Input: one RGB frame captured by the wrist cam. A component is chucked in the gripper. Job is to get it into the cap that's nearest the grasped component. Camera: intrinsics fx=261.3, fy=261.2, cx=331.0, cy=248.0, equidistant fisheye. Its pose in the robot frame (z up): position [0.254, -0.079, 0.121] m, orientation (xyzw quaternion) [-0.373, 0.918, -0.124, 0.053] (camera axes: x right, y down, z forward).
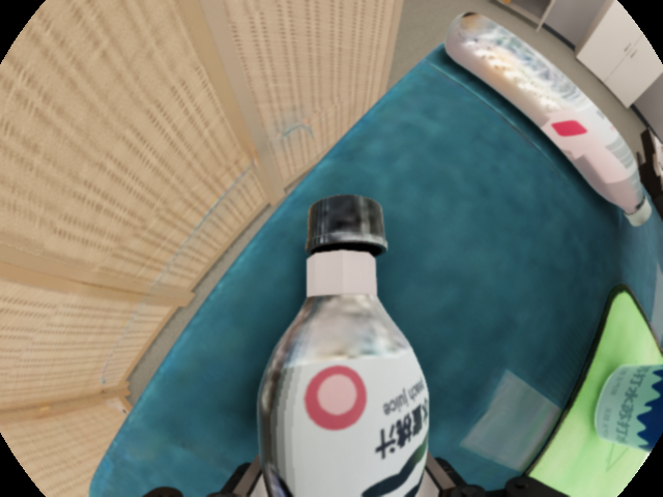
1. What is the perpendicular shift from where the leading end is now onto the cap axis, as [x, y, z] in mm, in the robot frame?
[-1.6, -1.6, 0.9]
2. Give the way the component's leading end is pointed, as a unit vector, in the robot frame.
[0.71, -0.71, 0.00]
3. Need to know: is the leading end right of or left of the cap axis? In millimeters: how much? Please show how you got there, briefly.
Leading end at [341, 258], cap at [346, 252]
Gap along the axis ≈ 2.5 mm
Pushed straight in, it lands at [341, 253]
Its miss has a component of 5.5 px left
Scale that way ≈ 2.44 px/mm
Offset = 5.5 / 2.44 = 2.3 mm
Final answer: left, 2.3 mm
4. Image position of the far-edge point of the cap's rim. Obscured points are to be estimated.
[346, 260]
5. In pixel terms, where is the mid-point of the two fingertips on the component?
[343, 474]
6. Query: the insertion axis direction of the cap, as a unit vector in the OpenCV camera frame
[-0.01, -0.96, 0.27]
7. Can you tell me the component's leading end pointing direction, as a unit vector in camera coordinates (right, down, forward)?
[-0.01, -0.96, 0.27]
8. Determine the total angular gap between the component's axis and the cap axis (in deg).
0°
